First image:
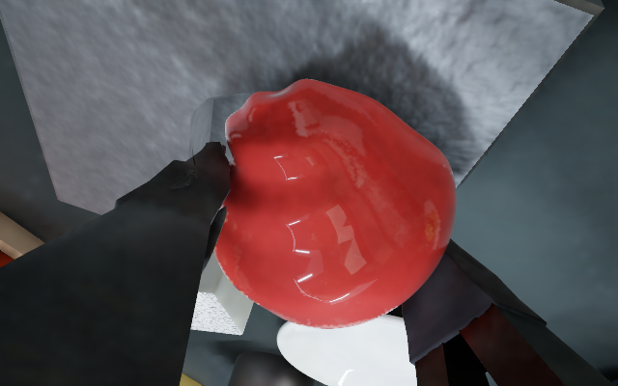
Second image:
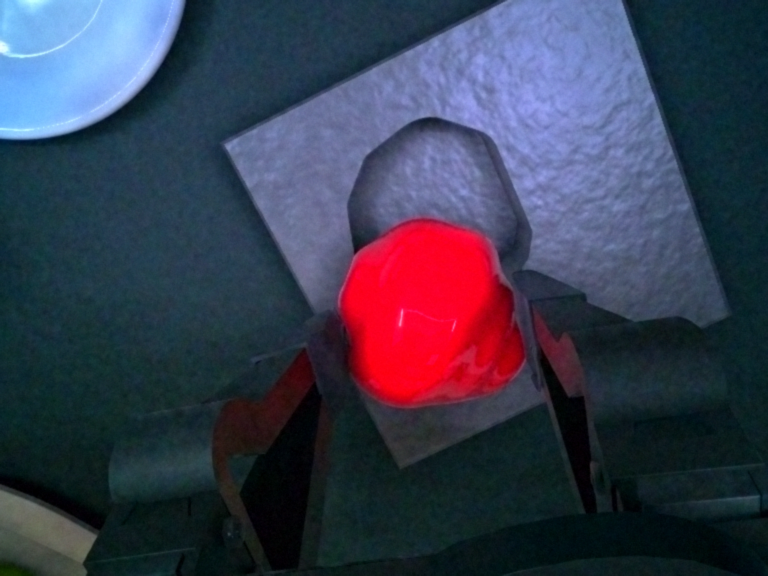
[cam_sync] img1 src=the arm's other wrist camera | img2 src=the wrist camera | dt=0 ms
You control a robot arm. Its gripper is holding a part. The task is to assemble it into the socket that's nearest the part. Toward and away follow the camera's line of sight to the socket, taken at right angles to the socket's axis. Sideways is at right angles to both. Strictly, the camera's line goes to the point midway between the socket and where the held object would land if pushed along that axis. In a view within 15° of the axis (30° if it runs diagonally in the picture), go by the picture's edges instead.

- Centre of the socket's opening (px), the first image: [268, 182]

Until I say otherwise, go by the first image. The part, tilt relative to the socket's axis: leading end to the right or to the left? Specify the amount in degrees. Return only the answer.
Left, 12 degrees
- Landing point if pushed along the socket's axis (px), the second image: [427, 297]
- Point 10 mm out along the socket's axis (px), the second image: [445, 227]

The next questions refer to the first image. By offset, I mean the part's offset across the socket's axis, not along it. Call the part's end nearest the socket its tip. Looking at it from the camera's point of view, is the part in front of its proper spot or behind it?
front
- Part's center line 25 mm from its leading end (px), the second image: [433, 363]
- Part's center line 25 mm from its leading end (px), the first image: [324, 289]
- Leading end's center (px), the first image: [320, 191]
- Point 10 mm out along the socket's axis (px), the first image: [257, 210]

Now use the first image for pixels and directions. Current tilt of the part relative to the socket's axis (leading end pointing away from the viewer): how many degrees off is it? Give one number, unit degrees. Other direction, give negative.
6

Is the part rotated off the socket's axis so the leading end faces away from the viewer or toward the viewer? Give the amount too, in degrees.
Away, 6 degrees
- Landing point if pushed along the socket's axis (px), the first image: [332, 150]
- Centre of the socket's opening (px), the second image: [440, 220]
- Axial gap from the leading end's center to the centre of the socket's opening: 13.9 mm
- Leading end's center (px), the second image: [434, 312]

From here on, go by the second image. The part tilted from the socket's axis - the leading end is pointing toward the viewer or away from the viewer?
Toward
